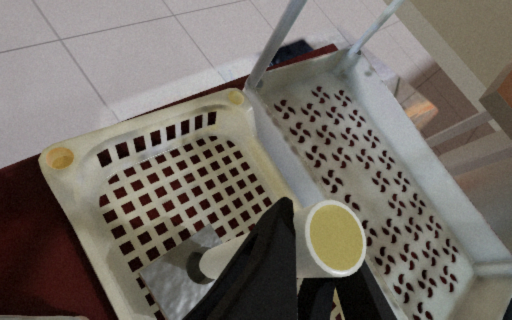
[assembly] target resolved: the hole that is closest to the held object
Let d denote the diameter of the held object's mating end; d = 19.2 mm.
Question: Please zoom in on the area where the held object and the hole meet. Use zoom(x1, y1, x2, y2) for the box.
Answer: zoom(160, 220, 260, 320)
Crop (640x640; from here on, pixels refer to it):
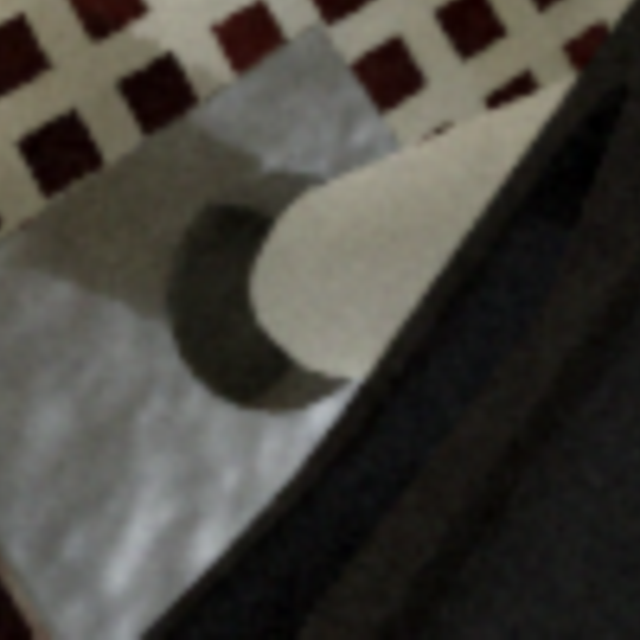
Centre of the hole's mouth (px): (282, 288)
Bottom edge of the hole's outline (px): (273, 413)
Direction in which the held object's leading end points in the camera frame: [-0.38, 0.38, 0.84]
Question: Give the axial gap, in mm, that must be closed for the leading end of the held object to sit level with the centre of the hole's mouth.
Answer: Can't tell exactly when looking along the axis: roughly 0 to 13 mm. A side view would help.
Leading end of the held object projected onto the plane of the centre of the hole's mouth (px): (311, 284)
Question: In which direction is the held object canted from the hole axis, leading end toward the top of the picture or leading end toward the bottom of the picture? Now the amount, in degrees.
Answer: 0°
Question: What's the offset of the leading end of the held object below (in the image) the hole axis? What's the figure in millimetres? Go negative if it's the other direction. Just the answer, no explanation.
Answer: -0.5
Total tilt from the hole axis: 0°
